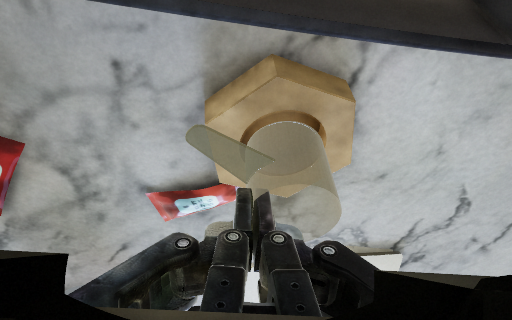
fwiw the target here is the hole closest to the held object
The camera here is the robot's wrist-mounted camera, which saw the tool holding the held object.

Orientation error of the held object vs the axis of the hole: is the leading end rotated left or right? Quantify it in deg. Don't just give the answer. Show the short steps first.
Leading end at [283, 149]
30 mm back along its center line: [289, 189]
If it were straight, that would be at [292, 188]
The difference has a component of 2.7 px left
At about 1.96 px/mm, that's 2.7 / 1.96 = 1.4 mm
Its tail end leans asin(1.4 / 30) = 3° that way, so its leading end points right
Answer: 3° right
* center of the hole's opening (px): [283, 145]
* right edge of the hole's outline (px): [326, 135]
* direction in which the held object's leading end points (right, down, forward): [-0.05, -0.69, 0.72]
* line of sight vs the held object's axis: 43°
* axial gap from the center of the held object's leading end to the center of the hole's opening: 3.4 mm
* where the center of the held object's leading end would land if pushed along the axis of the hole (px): [283, 145]
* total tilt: 3°
